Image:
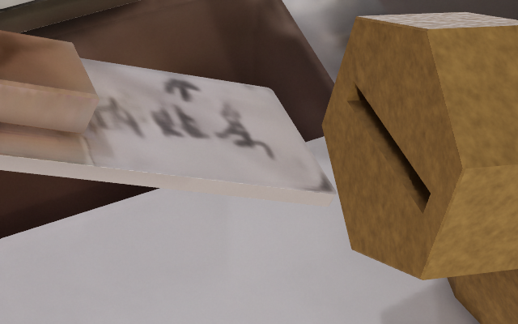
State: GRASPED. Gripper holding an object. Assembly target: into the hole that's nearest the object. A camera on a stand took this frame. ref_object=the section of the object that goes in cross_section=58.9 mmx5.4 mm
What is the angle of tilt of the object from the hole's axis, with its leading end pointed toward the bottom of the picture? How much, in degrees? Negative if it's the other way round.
10

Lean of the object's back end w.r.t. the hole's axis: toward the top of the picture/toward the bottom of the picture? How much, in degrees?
10° up

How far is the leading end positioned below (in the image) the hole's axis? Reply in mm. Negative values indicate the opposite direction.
-1.9

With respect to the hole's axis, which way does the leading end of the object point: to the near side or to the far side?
far side

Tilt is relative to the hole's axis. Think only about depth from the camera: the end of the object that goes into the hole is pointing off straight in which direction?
Away from the camera
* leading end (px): [301, 146]
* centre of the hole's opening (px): [387, 145]
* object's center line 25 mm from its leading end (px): [239, 137]
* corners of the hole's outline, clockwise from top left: [353, 80], [430, 193], [422, 214], [346, 100]
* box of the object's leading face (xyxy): [266, 88, 338, 207]
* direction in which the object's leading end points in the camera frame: [0.83, 0.11, 0.54]
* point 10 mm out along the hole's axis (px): [361, 147]
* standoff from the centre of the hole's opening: 33.2 mm
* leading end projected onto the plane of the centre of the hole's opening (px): [385, 139]
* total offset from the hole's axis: 2.0 mm
